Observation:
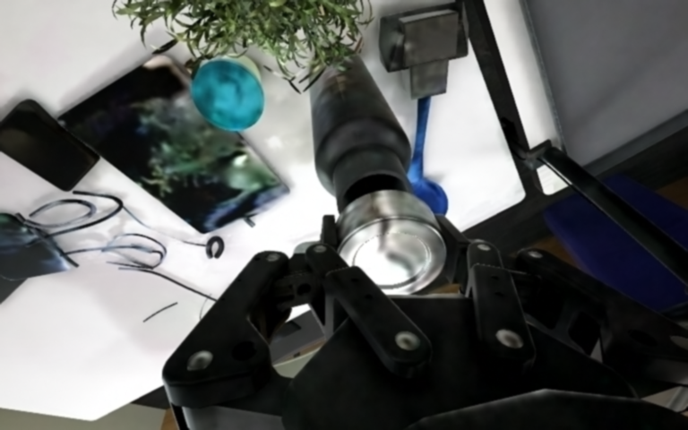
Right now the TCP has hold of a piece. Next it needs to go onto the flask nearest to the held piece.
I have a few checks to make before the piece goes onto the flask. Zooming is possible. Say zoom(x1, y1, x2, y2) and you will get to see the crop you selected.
zoom(280, 130, 450, 300)
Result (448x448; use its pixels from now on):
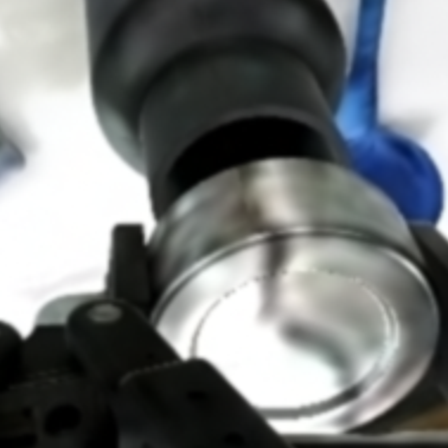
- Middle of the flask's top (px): x=252, y=192
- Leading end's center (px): x=274, y=271
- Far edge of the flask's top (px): x=273, y=260
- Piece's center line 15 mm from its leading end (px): x=286, y=320
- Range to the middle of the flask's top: 18.5 cm
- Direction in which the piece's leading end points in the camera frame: [-0.05, -0.58, 0.81]
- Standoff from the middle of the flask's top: 26.8 mm
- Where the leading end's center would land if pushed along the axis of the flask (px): x=249, y=191

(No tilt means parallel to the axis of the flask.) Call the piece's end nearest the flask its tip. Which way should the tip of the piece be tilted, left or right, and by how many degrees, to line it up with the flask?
Left, 2 degrees

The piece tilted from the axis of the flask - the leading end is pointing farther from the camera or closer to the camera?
Farther

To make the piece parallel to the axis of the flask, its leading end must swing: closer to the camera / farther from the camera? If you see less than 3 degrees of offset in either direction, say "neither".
Closer

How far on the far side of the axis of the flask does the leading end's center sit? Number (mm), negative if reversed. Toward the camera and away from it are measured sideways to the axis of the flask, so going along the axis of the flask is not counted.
-0.3
